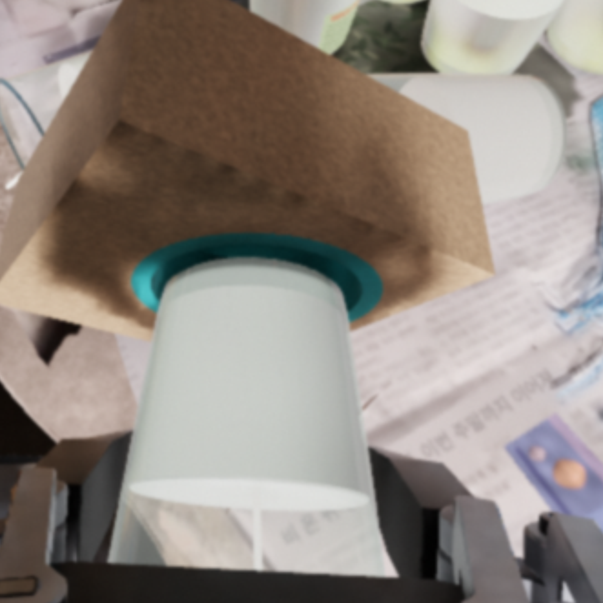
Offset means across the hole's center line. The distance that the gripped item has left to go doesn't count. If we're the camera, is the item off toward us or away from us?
toward us
